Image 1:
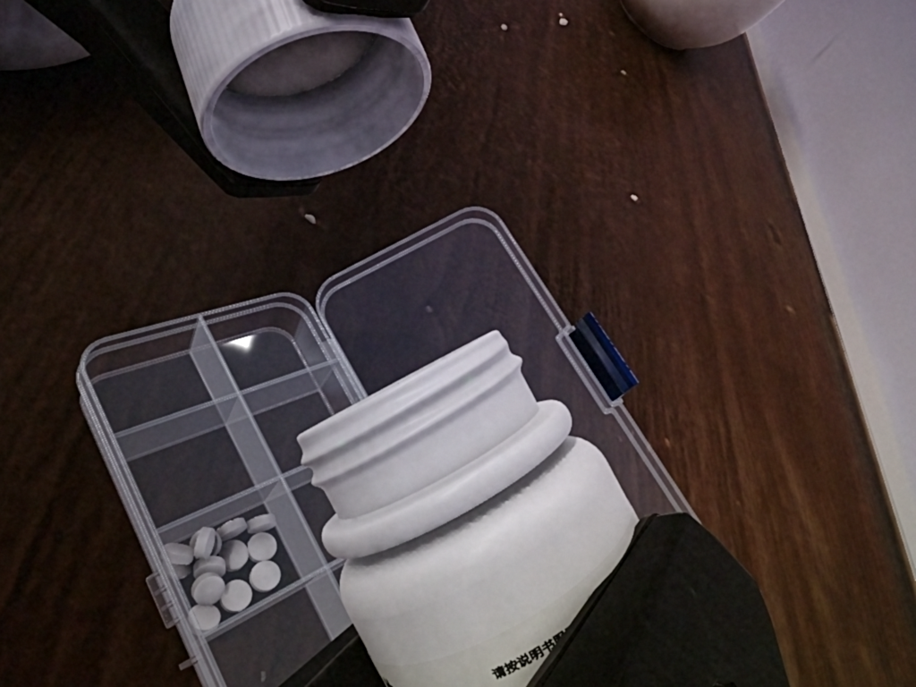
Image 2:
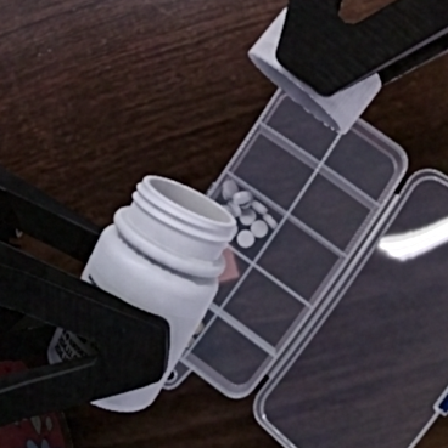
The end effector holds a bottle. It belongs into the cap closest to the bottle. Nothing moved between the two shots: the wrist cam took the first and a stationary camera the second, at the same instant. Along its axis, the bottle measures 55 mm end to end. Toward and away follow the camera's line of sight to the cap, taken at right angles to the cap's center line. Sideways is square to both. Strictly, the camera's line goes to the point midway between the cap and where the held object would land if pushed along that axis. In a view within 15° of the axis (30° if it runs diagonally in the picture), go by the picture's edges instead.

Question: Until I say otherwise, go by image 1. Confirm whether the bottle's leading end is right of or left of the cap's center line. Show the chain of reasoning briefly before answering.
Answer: Leading end at (399, 381), cap at (322, 113)
Gap along the axis ≈ 36.0 mm
Pushed straight in, it lands at (298, 113)
Its miss has a component of 22.2 px left
Scale that way ≈ 8.08 px/mm
Offset = 22.2 / 8.08 = 2.7 mm
=> Left

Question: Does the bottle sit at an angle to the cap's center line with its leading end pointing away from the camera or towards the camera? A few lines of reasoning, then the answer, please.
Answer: If it were straight, the bottle would be seen about 78° from end-on
It's seen about 91° from end-on
Its back end leans 91 - 78 = 13° away from the camera, so its leading end points towards the camera
=> Towards

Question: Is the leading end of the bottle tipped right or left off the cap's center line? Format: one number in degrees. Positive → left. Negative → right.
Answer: 7

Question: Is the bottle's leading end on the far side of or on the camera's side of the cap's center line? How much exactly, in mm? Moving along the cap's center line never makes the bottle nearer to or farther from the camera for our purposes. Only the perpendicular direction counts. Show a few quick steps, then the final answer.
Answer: Image 1: leading end at (399, 381), cap at (322, 113)
Image 2: leading end at (191, 199), cap at (296, 93)
Let g be the gap along the axis, d the offset away from image 1's camera, and s the offset to the right in image 1
s ≈ -2.8 mm
In image 1 it looks 28.8 mm out along the axis: 0.83 g + 0.56 d + 0.01 s = 28.8
In image 2 it looks -3.2 mm across the axis (right is positive): 0.62 d + 0.78 s = -3.2
Solving: g = 35.8 mm, d = -1.6 mm
=> Camera's side, 1.6 mm
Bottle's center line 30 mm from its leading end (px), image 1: (526, 619)
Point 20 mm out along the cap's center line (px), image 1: (376, 252)
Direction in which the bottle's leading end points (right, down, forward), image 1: [-0.47, -0.88, 0.00]
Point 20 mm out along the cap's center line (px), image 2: (243, 157)
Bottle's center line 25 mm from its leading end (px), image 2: (147, 285)
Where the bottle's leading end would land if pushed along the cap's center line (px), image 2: (285, 85)
